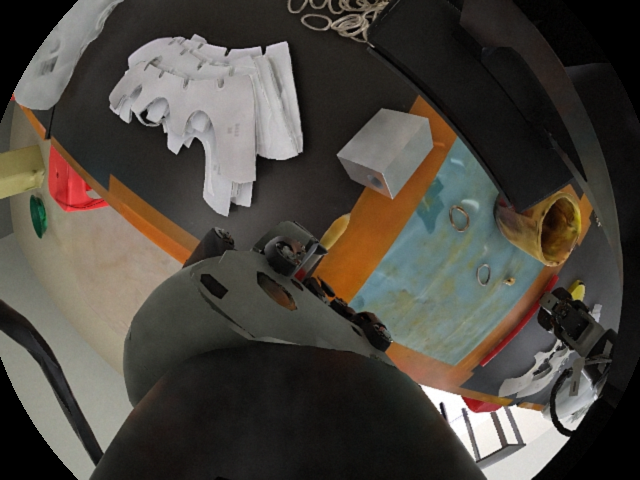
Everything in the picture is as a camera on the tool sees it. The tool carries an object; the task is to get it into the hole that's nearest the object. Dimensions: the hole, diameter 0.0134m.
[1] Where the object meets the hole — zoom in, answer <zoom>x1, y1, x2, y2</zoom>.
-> <zoom>290, 160, 390, 260</zoom>
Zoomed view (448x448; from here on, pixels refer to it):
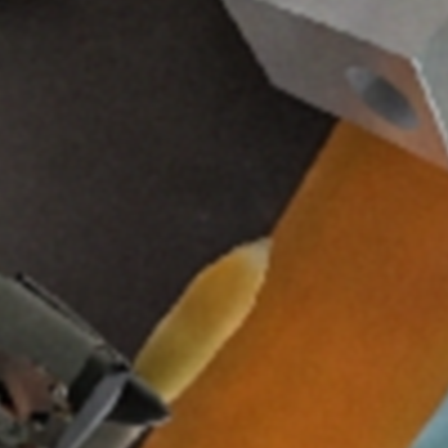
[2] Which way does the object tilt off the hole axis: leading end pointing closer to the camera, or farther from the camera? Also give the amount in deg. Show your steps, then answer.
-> If it were straight, the object would be seen about 78° from end-on
It's seen about 74° from end-on
Its tail end leans 78 - 74 = 4° closer to the camera, so its leading end points farther from the camera
=> 4 deg farther
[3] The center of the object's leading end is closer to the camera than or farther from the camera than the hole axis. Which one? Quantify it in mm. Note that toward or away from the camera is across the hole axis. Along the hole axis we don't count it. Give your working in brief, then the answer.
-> Leading end at (269, 237), hole at (382, 98)
Gap along the axis ≈ 26.4 mm
Pushed straight in, it lands at (374, 113)
Its miss has a component of 16.5 px farther from the camera
Scale that way ≈ 2.31 px/mm
Offset = 16.5 / 2.31 = 7.1 mm
=> 7.1 mm farther
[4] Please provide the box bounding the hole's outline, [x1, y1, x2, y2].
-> [347, 67, 418, 129]
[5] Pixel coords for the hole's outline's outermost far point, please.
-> (372, 111)
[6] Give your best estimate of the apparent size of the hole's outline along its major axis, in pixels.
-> 89
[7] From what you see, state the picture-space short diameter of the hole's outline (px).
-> 32
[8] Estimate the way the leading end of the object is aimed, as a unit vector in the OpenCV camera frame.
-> [0.63, -0.77, 0.10]
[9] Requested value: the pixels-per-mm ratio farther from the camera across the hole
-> 2.4
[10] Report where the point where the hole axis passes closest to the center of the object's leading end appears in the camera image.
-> (273, 228)
